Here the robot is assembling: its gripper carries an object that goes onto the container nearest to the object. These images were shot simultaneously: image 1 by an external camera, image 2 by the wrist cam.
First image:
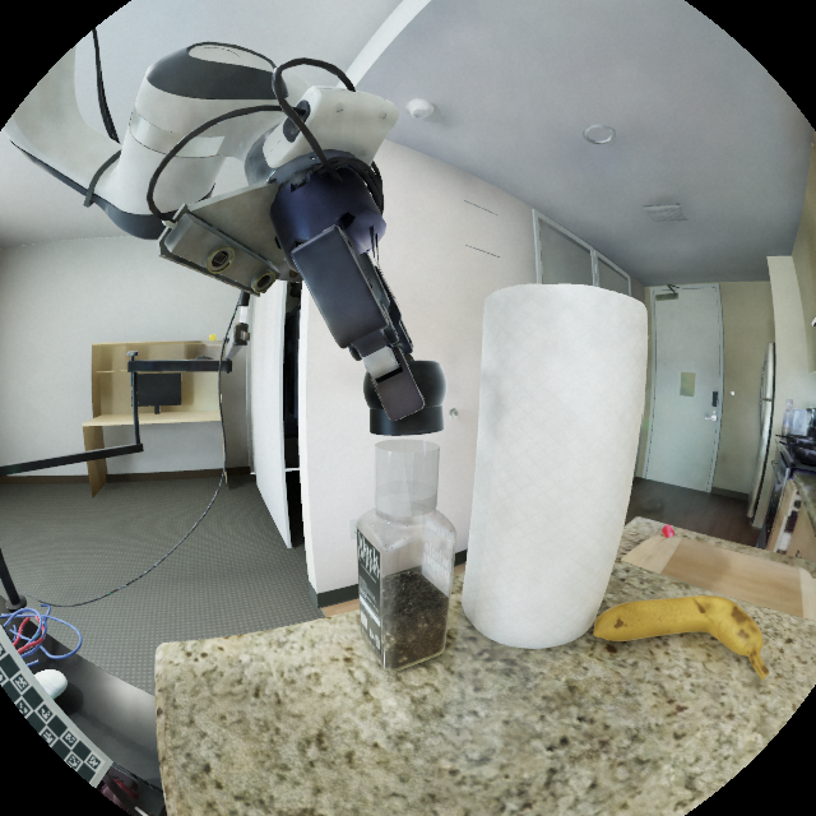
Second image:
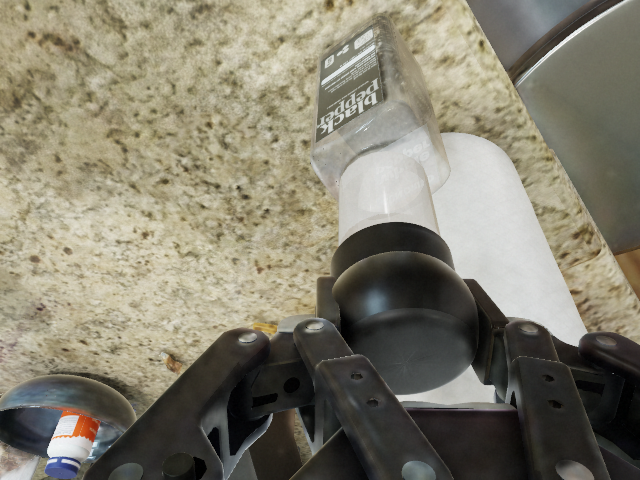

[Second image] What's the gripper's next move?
Swing the object's back end 4° away from the camera, pivoting on its leading end. Then guide it straight on.
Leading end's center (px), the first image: [407, 430]
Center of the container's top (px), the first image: [407, 445]
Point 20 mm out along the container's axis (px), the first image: [407, 414]
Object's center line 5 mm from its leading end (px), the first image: [406, 422]
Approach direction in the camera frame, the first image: [-0.03, 0.99, 0.10]
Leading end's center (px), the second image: [390, 268]
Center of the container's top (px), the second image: [389, 250]
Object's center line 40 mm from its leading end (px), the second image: [403, 354]
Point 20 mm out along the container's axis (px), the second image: [393, 289]
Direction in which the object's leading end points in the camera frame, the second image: [0.01, -0.65, 0.76]
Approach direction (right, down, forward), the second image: [0.03, -0.71, 0.71]
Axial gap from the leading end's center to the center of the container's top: 0.98 cm
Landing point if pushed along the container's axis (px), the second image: [388, 250]
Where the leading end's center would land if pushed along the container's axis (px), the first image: [406, 445]
